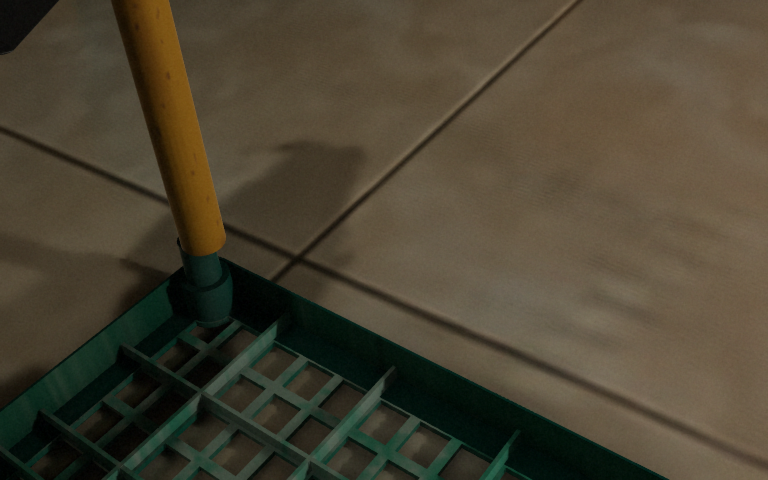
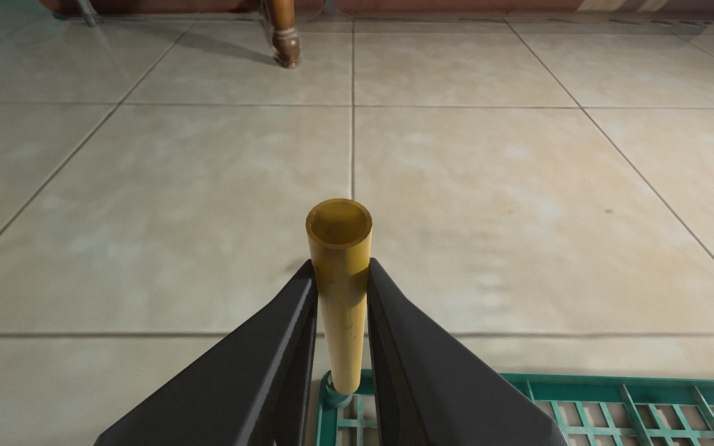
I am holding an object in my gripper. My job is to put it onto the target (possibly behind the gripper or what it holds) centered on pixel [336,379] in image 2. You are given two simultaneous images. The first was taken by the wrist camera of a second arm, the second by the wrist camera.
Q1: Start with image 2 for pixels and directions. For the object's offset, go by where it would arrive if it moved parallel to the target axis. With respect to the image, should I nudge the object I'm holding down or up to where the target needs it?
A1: up

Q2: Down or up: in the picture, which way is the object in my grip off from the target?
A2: down

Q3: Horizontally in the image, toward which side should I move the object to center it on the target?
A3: The left.

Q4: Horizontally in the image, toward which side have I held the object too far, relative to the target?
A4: The right.
